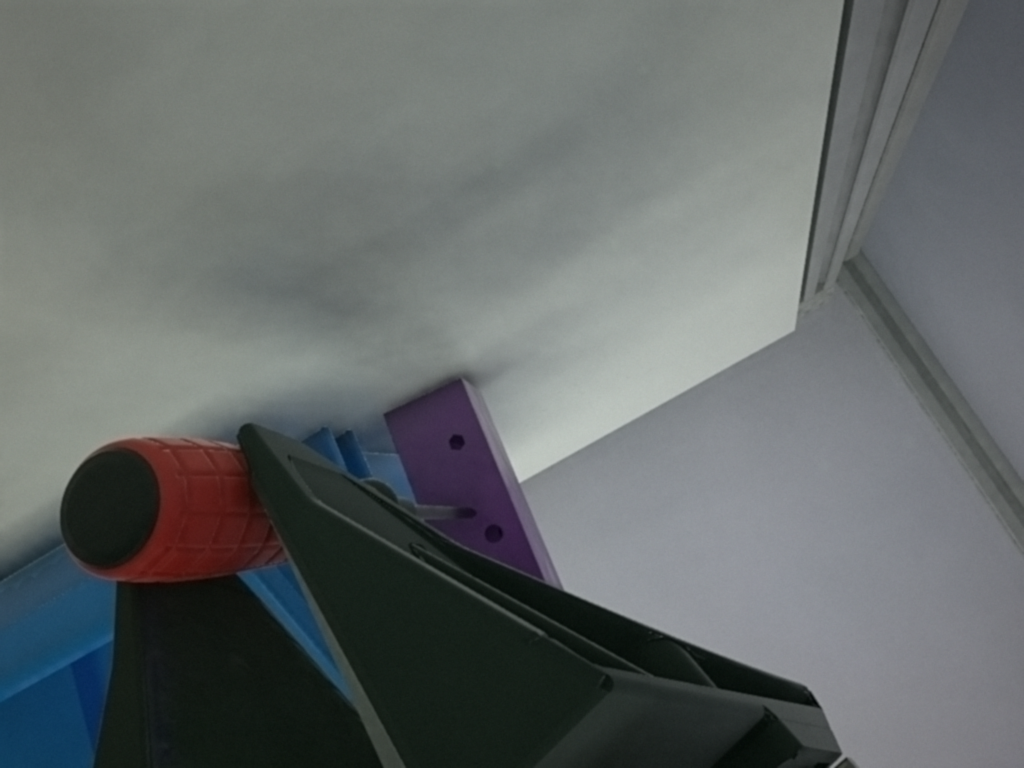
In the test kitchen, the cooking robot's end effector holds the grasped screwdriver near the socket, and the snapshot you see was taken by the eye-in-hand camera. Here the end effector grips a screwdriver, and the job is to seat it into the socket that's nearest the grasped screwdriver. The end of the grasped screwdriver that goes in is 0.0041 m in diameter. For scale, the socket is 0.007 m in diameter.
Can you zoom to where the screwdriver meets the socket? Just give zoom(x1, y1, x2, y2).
zoom(420, 460, 530, 570)
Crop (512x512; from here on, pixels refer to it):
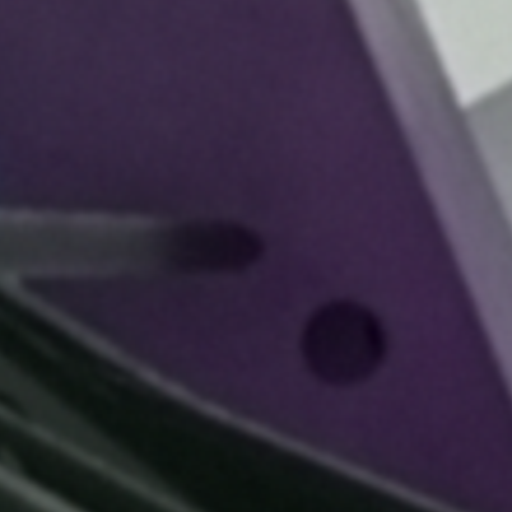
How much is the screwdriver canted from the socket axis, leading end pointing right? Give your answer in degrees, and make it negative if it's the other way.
5
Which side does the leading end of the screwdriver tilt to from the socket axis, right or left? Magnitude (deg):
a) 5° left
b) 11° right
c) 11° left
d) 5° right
d
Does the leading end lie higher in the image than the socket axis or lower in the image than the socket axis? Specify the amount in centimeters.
0.8 cm higher
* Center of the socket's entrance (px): (342, 343)
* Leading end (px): (255, 247)
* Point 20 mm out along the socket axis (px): (287, 355)
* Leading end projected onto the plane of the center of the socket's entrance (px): (262, 247)
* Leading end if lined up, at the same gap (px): (336, 344)
